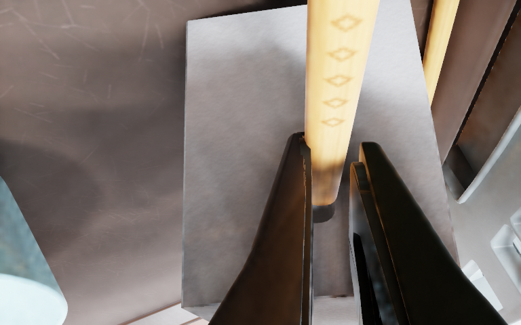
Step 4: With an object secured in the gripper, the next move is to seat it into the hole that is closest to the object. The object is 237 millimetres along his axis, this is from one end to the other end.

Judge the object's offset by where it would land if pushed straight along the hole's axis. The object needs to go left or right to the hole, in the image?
Left

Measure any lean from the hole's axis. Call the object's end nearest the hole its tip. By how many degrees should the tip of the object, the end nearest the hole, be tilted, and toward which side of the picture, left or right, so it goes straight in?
5° to the right

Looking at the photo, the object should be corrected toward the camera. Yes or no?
Yes
